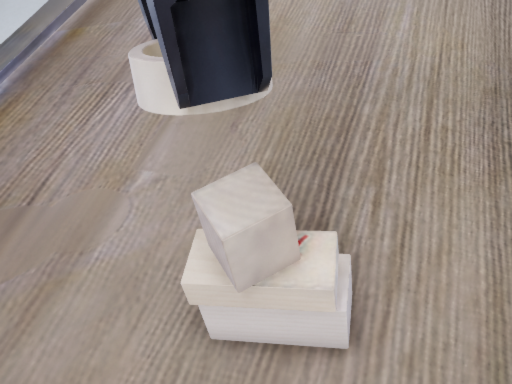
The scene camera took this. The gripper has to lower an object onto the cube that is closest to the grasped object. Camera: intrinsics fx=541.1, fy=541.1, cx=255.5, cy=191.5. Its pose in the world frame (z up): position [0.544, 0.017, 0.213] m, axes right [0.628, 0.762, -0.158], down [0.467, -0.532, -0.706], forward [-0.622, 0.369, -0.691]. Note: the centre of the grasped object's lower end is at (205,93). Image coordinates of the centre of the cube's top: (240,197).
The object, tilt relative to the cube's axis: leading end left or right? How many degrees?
7° left
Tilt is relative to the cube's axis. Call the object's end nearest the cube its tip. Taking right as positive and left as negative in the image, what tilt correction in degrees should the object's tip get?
7°
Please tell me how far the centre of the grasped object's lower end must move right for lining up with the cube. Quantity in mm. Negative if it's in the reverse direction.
2.2
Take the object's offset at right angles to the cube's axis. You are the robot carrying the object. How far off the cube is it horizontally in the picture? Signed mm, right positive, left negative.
-2.2 mm
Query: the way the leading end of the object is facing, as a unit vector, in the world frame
[0.20, -0.24, -0.95]
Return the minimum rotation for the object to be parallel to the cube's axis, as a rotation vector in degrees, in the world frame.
[14, 12, 0]
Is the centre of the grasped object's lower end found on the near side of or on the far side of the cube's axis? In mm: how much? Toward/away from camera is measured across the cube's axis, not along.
1.1 mm to the far side
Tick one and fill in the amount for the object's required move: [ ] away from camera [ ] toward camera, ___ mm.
Toward camera, 1.1 mm
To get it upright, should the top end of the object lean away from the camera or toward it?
toward
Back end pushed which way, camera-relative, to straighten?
Toward the camera.
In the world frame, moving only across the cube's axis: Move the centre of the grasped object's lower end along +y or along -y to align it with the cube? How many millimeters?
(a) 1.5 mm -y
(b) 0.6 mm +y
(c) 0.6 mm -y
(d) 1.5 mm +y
d
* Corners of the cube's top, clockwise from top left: (188,191), (256,159), (294,204), (221,241)
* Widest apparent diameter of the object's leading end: 136 px
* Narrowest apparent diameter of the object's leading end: 38 px
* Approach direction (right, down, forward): [0.16, 0.71, 0.69]
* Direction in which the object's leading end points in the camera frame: [0.10, 0.89, 0.44]
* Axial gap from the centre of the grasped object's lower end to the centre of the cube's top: 45.6 mm
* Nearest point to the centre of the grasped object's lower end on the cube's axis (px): (213,93)
